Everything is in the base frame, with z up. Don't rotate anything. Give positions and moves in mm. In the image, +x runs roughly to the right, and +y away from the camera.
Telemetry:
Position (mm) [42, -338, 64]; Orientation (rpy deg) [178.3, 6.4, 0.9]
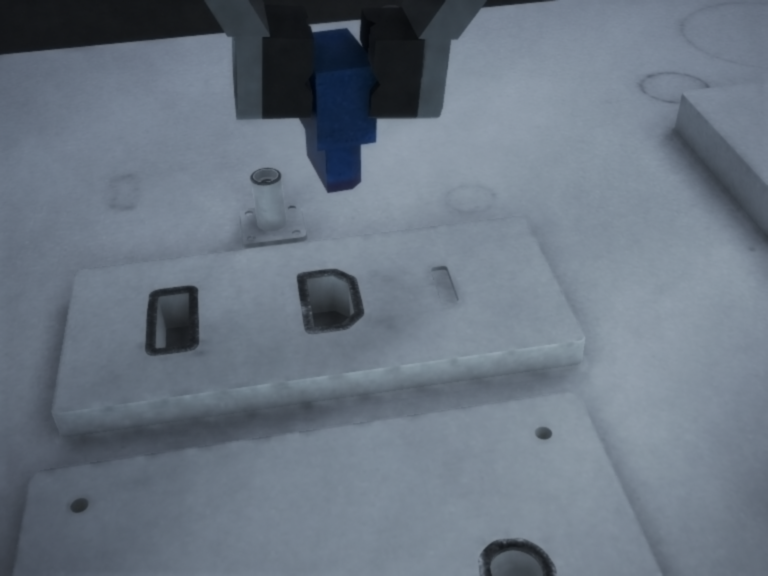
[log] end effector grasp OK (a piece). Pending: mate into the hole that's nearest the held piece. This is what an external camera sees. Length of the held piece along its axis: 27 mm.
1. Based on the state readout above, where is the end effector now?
[42, -338, 64]

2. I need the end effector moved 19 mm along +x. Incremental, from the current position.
[19, 0, 0]

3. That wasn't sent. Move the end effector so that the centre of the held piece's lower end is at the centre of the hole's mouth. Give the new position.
[38, -340, 30]

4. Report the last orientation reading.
[178.3, 6.4, 0.9]
